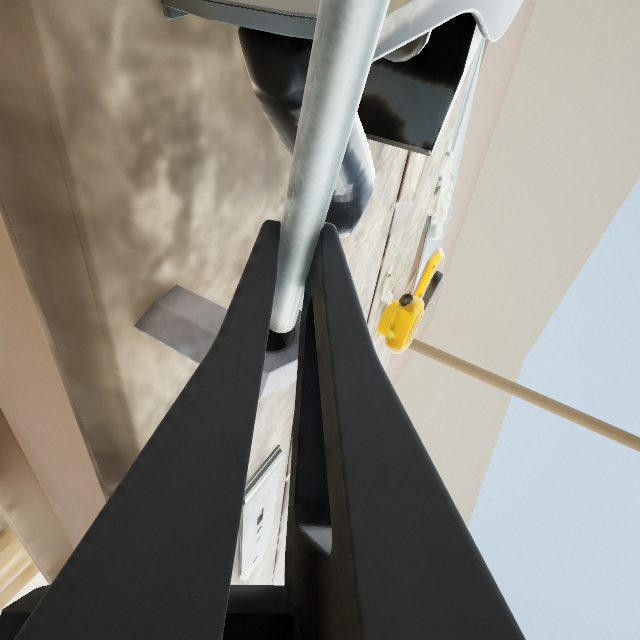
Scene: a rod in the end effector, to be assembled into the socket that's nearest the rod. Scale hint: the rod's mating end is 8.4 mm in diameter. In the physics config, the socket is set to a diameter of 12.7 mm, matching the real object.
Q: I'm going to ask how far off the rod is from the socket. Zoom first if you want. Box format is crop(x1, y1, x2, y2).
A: crop(230, 250, 370, 390)
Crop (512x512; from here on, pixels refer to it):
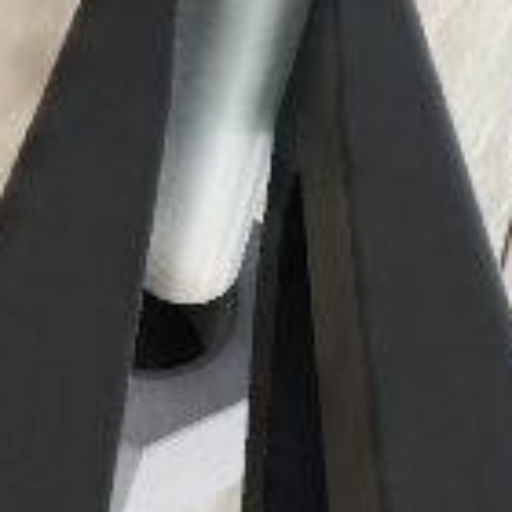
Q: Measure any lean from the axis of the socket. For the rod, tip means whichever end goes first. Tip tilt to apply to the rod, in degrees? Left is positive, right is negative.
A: +2°
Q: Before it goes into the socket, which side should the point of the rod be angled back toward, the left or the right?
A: It should be angled back toward the left.
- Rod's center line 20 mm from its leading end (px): (221, 101)
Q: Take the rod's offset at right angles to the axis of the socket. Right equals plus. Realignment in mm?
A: -1.8 mm
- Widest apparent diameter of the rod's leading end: 111 px
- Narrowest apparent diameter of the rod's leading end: 92 px
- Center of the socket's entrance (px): (148, 295)
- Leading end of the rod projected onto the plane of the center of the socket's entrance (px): (176, 282)
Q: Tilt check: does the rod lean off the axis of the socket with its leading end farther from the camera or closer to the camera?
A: Closer
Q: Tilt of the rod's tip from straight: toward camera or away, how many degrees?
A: Toward, 3°
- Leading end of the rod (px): (183, 261)
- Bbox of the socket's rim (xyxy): [65, 223, 229, 370]
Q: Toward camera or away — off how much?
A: 1.8 mm away from the camera.
